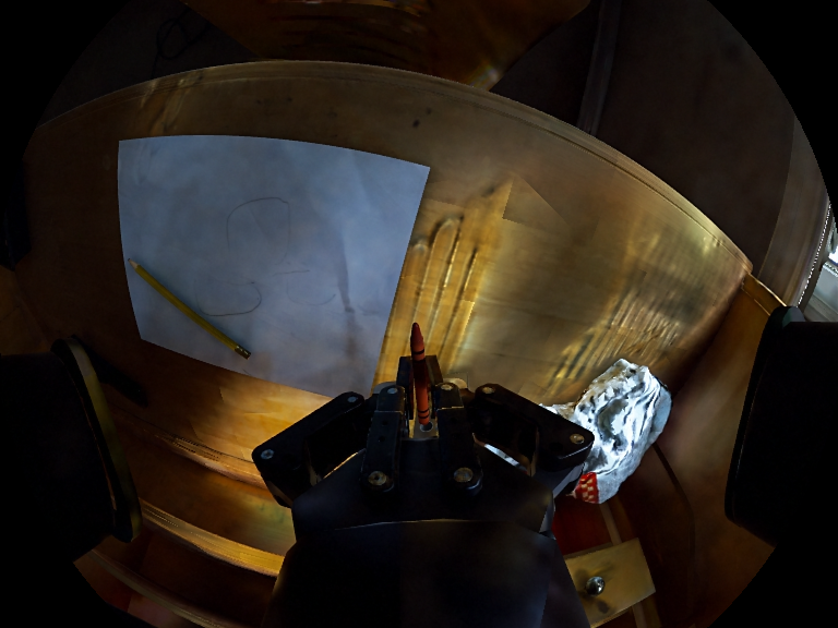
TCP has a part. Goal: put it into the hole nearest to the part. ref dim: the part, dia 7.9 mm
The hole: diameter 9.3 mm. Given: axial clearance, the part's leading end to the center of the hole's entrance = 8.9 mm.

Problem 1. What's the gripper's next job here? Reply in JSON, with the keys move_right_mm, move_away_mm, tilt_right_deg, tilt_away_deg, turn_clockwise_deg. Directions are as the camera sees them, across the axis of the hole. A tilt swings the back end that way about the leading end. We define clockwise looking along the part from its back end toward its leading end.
{"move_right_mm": 0.7, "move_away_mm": 1.7, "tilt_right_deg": -8, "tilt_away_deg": 3, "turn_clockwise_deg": 0}

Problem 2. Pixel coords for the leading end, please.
(423, 421)

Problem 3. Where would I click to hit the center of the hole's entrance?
(426, 426)

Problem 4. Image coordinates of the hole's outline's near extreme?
(428, 430)

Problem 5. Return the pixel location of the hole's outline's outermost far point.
(425, 421)

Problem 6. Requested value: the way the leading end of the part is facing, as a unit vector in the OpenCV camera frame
[0.06, 0.85, 0.52]

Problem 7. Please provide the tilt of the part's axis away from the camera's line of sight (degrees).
38°

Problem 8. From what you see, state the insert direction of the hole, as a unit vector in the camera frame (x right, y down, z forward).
[0.21, 0.84, 0.50]

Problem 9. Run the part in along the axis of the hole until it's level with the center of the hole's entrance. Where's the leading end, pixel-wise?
(426, 428)

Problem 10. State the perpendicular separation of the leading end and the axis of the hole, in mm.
2 mm
